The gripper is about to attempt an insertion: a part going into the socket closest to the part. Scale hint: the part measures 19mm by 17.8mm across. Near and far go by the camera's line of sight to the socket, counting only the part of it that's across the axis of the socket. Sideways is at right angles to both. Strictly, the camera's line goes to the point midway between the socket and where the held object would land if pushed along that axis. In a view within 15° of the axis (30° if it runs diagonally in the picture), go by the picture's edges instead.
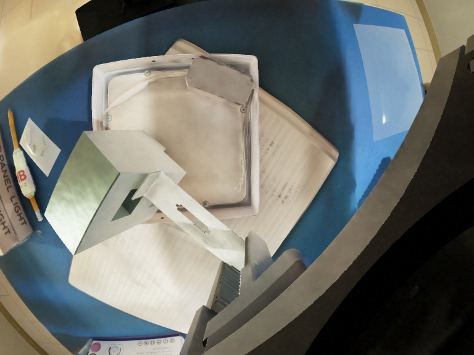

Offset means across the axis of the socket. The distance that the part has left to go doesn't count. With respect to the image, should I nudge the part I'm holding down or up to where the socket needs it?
down
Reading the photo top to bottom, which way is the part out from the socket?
Toward the top
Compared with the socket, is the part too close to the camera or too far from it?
Too close
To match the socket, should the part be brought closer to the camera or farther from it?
Farther
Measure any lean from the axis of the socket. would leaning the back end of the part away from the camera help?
no
